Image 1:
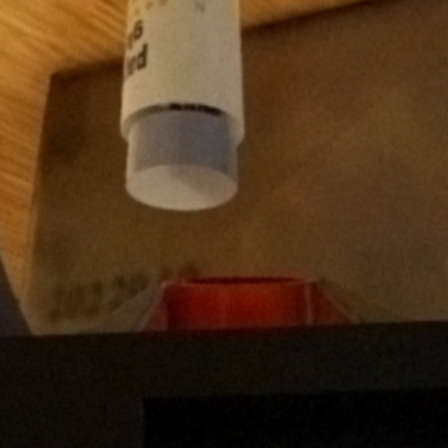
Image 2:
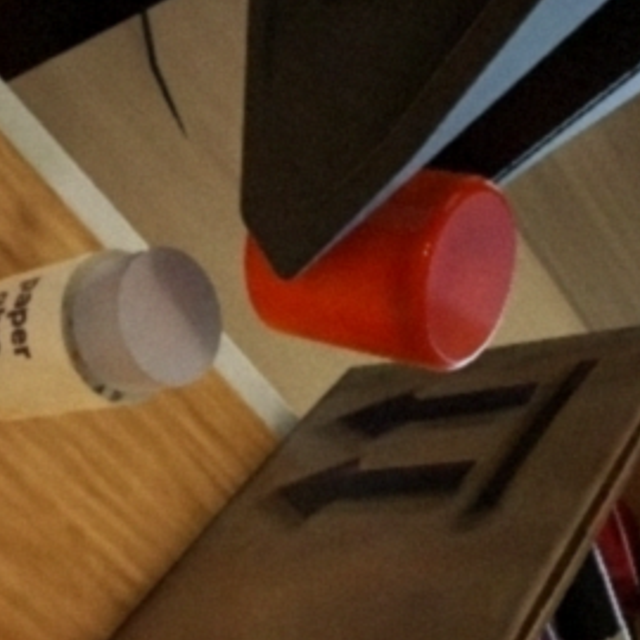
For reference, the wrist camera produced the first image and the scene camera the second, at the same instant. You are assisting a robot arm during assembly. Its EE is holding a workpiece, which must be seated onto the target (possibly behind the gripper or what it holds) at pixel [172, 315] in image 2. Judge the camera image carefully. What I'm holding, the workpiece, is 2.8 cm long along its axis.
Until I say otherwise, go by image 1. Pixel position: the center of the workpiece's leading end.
(239, 280)

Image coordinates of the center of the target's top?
(181, 188)

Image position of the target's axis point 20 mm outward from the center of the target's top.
(177, 299)

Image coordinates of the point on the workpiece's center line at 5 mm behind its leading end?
(240, 313)

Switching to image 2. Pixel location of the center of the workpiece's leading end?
(301, 245)

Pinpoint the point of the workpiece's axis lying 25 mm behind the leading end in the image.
(452, 273)

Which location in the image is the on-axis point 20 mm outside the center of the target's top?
(268, 294)

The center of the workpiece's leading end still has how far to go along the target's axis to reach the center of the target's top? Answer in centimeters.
1.9 cm

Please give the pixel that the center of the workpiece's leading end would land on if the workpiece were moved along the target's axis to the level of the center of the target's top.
(212, 267)

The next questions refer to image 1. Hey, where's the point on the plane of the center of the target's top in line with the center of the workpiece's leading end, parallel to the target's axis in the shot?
(237, 175)

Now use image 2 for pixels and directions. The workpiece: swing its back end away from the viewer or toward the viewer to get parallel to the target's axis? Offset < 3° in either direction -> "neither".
neither

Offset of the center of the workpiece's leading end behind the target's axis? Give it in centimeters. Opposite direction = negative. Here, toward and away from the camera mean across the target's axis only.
1.1

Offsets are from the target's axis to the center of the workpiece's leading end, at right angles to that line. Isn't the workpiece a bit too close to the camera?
No

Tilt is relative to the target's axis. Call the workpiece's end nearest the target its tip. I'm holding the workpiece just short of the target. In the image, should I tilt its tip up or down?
Down

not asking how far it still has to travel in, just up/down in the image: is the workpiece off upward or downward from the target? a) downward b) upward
b

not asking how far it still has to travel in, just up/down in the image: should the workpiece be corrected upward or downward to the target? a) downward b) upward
a

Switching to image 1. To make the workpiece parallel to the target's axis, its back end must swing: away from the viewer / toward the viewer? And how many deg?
toward, 20°

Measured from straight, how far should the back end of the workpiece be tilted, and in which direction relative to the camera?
20°, toward the camera
